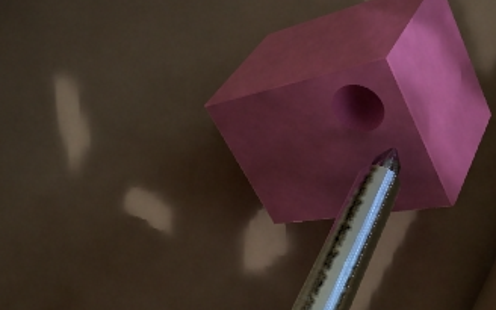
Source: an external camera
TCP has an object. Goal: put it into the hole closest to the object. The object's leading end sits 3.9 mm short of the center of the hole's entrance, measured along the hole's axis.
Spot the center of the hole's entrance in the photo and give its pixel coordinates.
(357, 108)
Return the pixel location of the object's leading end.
(394, 148)
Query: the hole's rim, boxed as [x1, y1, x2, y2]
[331, 84, 384, 131]
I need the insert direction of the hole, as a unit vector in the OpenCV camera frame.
[0.47, -0.63, 0.62]
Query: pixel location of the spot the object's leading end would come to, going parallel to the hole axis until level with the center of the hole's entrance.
(399, 138)
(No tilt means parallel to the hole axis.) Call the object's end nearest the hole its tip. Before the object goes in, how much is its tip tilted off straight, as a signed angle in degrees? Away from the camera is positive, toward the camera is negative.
-2°
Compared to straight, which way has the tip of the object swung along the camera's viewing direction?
Toward the camera
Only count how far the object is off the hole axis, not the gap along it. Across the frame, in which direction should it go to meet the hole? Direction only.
left
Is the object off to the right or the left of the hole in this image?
The right
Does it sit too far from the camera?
Yes.
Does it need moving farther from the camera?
No.
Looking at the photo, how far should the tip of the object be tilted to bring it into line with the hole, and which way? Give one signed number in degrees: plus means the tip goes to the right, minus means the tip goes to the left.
3°
